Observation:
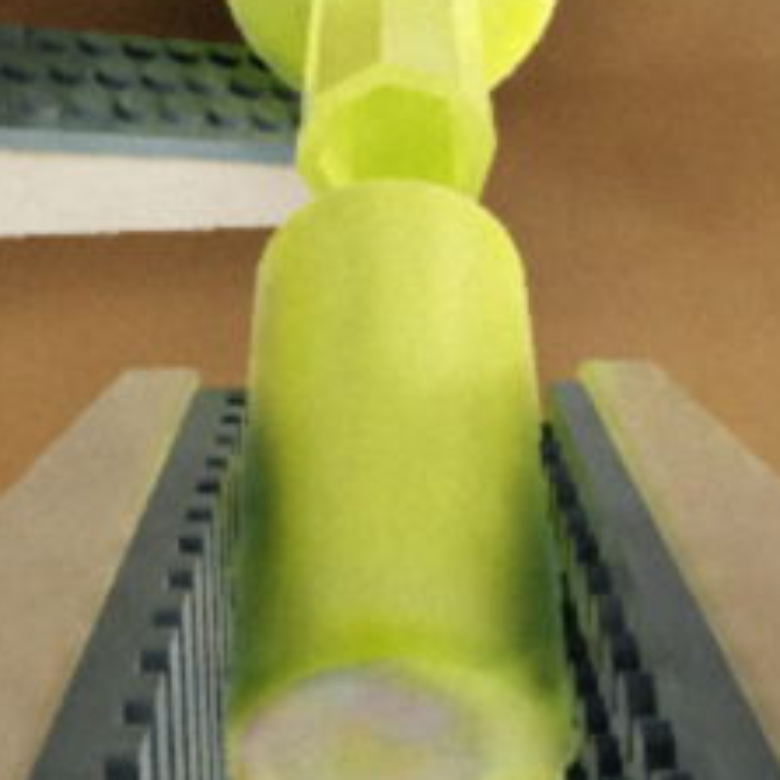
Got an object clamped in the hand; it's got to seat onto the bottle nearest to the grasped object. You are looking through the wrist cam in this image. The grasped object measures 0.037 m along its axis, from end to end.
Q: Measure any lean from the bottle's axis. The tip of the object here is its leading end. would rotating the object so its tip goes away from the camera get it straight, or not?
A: yes
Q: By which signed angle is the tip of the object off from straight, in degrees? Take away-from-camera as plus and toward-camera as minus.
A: -11°
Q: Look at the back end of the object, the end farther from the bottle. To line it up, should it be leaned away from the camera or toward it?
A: Toward it
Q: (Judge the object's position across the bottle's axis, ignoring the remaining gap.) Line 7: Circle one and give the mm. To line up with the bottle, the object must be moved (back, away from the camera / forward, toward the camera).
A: Forward, toward the camera, 5.8 mm
